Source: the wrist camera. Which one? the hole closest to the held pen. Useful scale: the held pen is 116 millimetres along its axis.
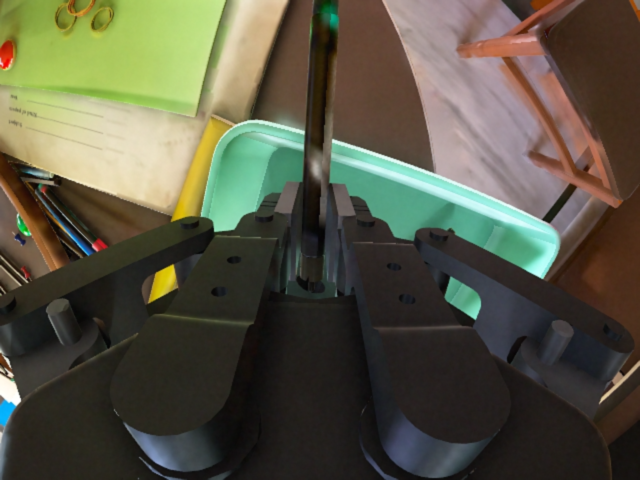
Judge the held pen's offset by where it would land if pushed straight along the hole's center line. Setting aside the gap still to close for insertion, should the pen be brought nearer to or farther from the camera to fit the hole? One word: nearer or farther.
farther
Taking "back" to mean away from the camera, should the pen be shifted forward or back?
back
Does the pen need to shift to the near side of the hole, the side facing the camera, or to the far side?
far
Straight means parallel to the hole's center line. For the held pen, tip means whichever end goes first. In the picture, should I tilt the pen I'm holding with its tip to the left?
Yes
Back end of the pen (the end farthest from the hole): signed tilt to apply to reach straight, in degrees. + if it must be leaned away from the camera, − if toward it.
-3°
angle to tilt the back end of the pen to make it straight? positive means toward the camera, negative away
+3°
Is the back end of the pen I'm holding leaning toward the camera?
No.
